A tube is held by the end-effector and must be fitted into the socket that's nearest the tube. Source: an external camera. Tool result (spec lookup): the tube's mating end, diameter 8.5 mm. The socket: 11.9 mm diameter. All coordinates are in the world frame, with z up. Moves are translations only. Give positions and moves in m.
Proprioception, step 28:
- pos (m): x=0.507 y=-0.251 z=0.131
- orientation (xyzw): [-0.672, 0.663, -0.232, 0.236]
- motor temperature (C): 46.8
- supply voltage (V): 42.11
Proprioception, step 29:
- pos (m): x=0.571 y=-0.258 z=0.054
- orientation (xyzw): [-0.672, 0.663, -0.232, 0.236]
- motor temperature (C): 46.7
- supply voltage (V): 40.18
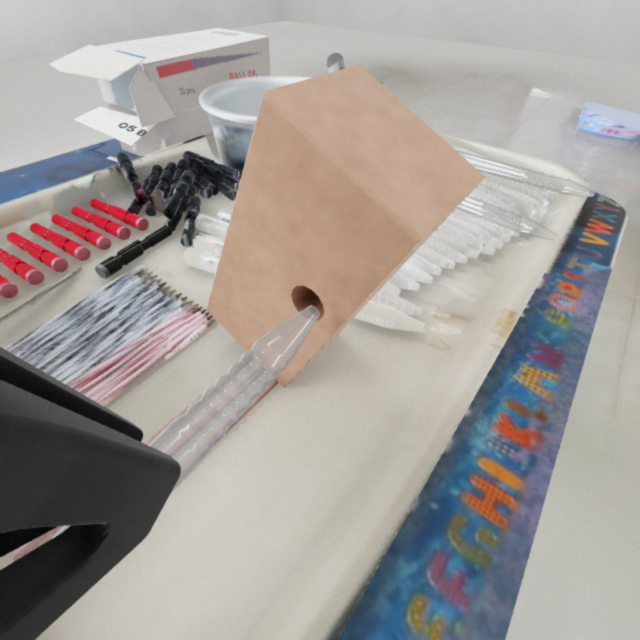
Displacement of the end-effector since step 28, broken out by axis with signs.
x=0.064 y=-0.007 z=-0.077
